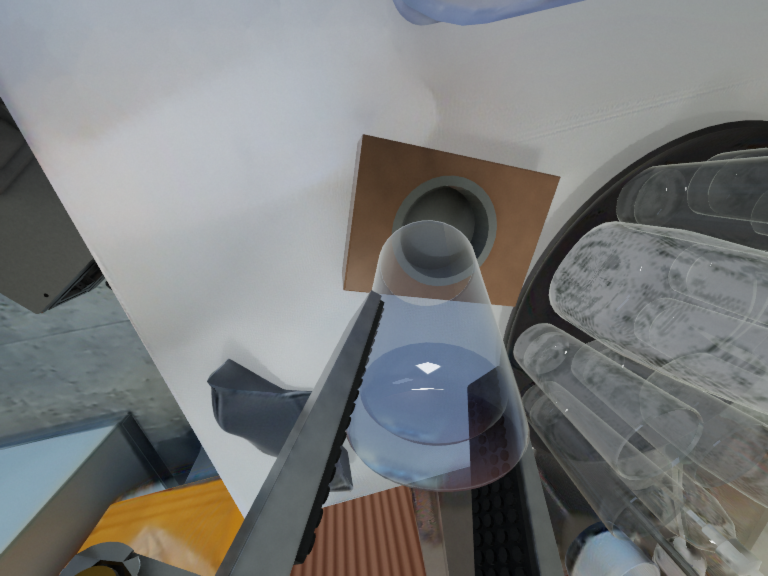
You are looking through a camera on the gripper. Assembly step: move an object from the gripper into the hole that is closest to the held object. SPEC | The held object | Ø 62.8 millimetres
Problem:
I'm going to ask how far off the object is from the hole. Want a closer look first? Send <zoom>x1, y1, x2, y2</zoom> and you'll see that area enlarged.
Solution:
<zoom>260, 50, 730, 520</zoom>
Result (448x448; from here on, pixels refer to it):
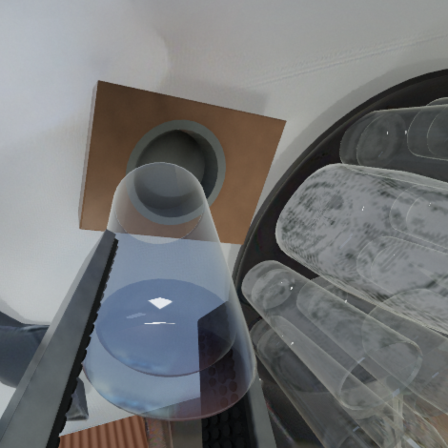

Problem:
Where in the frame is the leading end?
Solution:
(158, 206)

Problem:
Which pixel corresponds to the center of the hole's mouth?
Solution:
(176, 175)

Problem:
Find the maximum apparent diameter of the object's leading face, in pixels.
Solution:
92 px

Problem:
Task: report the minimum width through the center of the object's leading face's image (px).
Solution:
82 px

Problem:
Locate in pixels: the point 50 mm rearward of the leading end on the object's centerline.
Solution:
(159, 246)

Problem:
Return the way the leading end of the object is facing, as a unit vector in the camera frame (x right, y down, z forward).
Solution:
[0.11, -0.49, 0.87]

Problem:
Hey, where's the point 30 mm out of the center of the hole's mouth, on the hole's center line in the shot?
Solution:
(194, 184)

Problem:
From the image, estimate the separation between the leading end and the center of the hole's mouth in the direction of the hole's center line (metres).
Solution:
0.0149 m

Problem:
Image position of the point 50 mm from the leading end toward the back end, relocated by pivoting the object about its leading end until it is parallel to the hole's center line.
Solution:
(187, 234)

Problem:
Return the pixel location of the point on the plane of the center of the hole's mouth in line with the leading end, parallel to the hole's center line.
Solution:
(152, 200)

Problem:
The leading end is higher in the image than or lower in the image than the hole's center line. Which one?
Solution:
Lower

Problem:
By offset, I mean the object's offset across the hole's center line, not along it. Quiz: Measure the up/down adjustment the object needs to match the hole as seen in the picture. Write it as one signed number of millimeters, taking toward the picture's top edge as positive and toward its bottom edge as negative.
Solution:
+18.0 mm

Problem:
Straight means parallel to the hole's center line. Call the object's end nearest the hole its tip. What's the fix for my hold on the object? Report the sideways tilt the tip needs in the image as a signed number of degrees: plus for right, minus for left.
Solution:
-16°

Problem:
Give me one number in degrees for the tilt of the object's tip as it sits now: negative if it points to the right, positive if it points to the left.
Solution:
-16°

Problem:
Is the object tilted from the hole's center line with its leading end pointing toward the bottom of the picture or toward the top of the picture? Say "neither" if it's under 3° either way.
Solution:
Up
